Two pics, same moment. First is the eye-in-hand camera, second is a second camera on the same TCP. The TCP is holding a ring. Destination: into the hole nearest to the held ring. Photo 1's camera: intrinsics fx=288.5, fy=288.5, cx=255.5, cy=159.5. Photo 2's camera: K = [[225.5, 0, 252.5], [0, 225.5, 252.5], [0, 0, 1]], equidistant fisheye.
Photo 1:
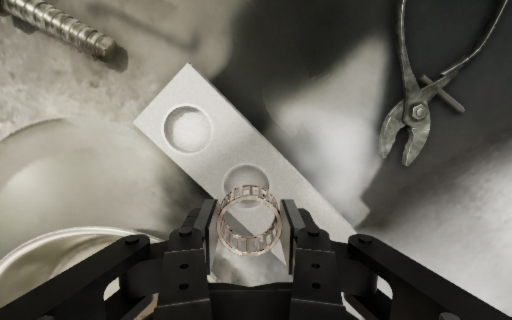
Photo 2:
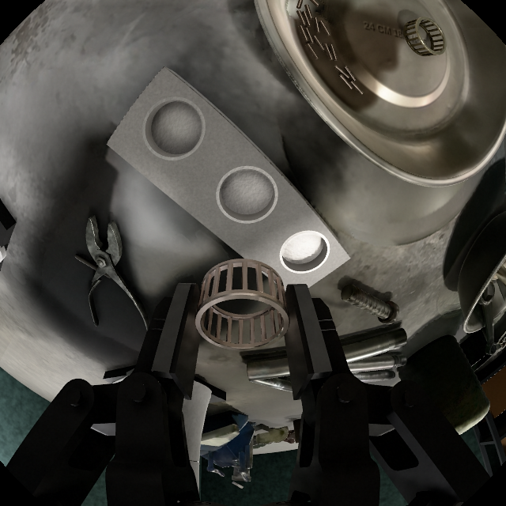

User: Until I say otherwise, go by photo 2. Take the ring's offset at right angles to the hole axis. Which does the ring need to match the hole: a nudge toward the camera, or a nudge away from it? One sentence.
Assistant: It needs a nudge toward the camera.
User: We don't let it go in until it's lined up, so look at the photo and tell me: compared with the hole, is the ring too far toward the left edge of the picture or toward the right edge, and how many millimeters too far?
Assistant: Toward the left edge, 3.8 mm
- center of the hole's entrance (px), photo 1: [246, 186]
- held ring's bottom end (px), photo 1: [249, 212]
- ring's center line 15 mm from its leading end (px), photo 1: [249, 224]
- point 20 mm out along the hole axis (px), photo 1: [246, 194]
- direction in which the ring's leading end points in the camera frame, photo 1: [-0.02, -0.22, 0.98]
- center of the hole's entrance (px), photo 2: [247, 196]
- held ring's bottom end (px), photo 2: [242, 291]
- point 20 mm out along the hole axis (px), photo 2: [247, 207]
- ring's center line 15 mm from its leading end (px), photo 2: [242, 320]
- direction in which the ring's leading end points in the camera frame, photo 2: [-0.03, -0.57, 0.82]
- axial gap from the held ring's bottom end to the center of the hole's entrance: 79.8 mm
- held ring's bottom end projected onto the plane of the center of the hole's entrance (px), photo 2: [242, 210]
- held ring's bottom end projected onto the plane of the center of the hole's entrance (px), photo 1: [250, 174]
